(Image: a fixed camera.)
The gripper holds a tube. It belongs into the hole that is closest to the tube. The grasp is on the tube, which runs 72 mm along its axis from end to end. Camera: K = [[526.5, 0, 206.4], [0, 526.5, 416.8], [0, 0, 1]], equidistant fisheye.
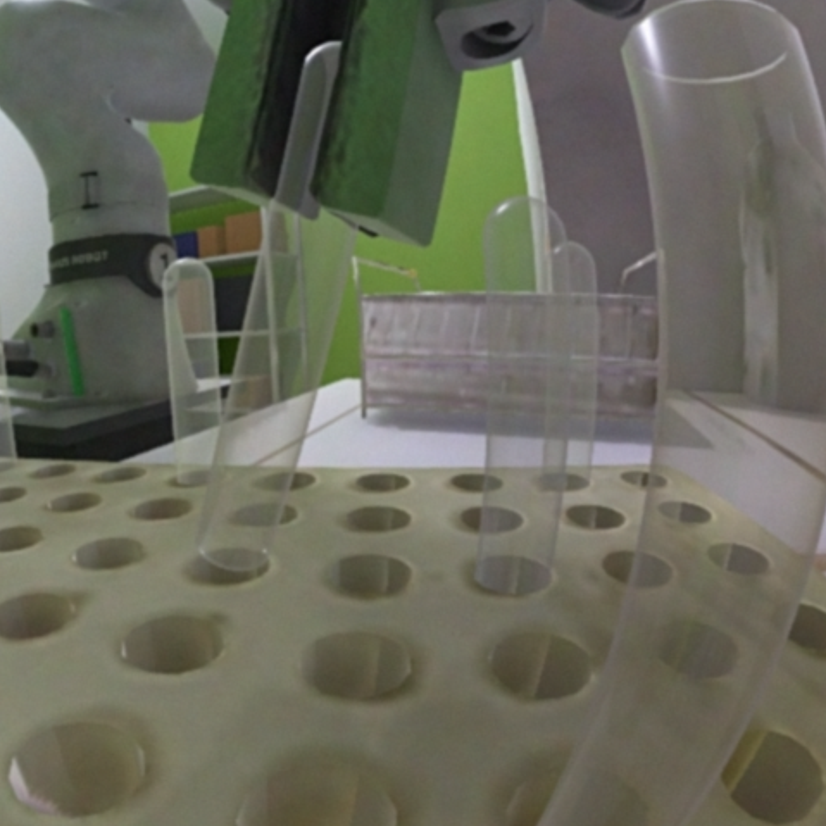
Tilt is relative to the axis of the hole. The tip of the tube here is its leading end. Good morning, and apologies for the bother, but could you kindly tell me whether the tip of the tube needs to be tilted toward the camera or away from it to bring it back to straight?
Toward

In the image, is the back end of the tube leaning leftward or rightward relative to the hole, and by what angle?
Rightward, 15°

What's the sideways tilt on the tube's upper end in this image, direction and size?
Right, 15°

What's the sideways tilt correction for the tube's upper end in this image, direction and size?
Left, 15°
